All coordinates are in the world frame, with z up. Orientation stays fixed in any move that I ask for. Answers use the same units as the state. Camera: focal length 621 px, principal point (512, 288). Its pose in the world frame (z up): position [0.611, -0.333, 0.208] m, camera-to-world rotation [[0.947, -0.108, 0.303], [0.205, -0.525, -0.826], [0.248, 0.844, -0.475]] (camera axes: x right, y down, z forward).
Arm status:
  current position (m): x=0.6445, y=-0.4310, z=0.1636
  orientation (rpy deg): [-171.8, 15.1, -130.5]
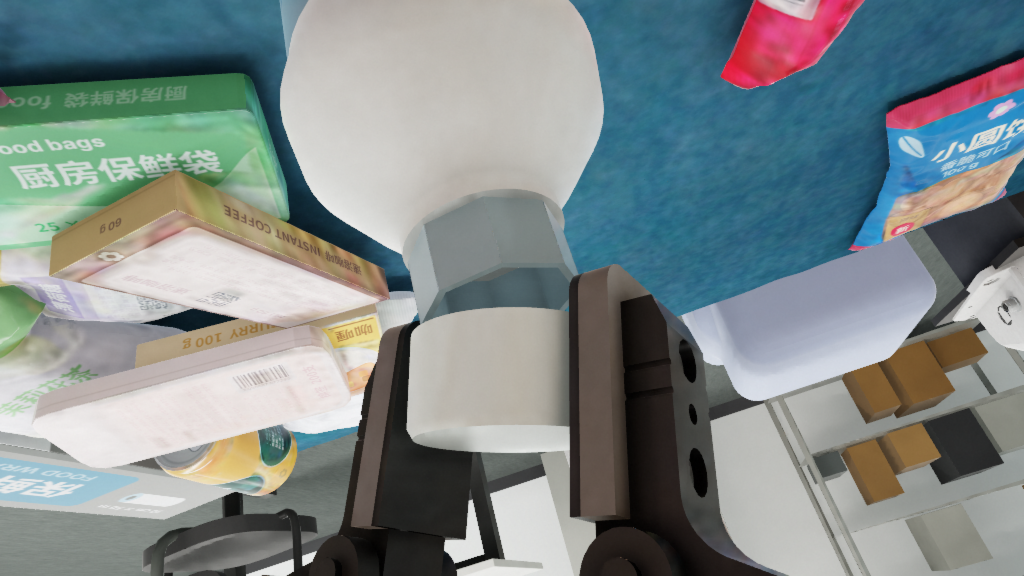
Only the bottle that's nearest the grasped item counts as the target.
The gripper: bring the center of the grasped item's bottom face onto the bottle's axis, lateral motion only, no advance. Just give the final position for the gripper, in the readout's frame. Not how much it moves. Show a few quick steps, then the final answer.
Now at x=0.6445, y=-0.4310, z=0.1636
Move by x=-0.0003, y=0.0007, z=0.0000
x: 0.6445 - 0.0003 = 0.6442
y: -0.4310 + 0.0007 = -0.4303
z: 0.1636 + 0.0000 = 0.1636
Answer: x=0.6442, y=-0.4303, z=0.1636
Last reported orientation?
[-171.8, 15.1, -130.5]
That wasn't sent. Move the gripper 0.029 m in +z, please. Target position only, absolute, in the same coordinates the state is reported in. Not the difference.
x=0.6445, y=-0.4310, z=0.1926
